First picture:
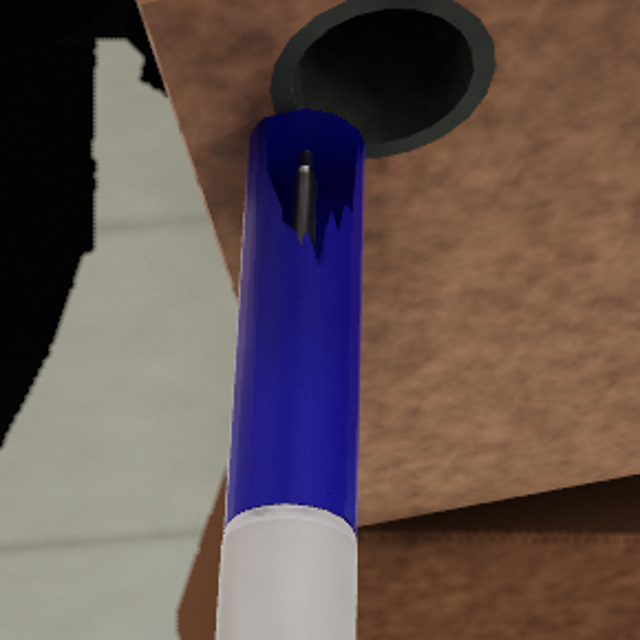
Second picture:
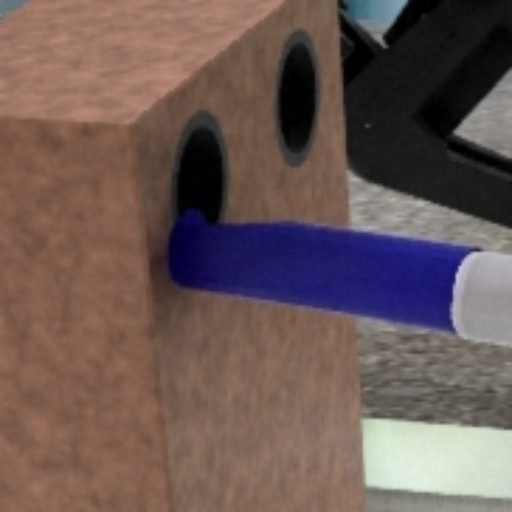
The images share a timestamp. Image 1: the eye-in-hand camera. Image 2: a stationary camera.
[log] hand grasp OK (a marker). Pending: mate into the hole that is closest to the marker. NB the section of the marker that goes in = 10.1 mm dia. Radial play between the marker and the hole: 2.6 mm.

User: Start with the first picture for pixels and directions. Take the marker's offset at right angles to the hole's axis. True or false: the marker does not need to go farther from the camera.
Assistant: True
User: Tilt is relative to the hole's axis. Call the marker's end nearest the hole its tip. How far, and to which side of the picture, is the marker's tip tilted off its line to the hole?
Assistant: 9° to the right
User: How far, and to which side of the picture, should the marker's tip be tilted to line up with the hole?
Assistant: 9° to the left
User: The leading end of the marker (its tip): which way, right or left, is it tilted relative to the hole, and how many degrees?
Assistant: Right, 9°
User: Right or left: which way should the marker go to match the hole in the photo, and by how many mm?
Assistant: Right, 7.4 mm
